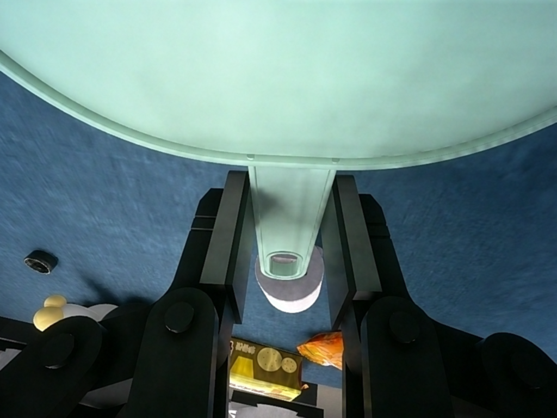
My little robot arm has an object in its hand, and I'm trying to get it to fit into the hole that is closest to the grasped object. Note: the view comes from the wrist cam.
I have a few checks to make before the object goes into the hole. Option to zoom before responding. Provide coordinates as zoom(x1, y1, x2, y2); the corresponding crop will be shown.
zoom(180, 170, 370, 360)
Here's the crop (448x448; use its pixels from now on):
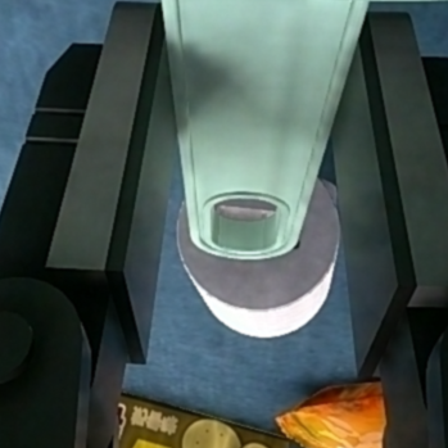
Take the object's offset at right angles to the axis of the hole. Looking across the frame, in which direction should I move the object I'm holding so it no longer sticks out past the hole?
To the right.
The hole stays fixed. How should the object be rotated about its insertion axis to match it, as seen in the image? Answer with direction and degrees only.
clockwise 6 degrees
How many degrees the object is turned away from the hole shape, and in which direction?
6° counterclockwise
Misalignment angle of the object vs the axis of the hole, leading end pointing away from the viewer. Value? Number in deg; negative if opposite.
-5
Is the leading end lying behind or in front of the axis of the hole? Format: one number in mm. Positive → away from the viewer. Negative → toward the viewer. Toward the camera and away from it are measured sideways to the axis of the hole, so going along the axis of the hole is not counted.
-12.0
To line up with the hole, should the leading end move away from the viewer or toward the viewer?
away
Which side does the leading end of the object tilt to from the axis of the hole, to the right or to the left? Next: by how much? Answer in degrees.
7° left
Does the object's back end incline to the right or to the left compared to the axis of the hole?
right
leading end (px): (242, 242)
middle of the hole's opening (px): (257, 226)
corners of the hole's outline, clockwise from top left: (217, 204), (302, 214), (299, 249), (211, 238)
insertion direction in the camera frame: [0.08, 0.47, 0.88]
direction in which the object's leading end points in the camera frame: [-0.02, 0.57, 0.82]
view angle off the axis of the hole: 17°
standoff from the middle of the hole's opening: 30.3 mm
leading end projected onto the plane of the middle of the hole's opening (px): (251, 276)
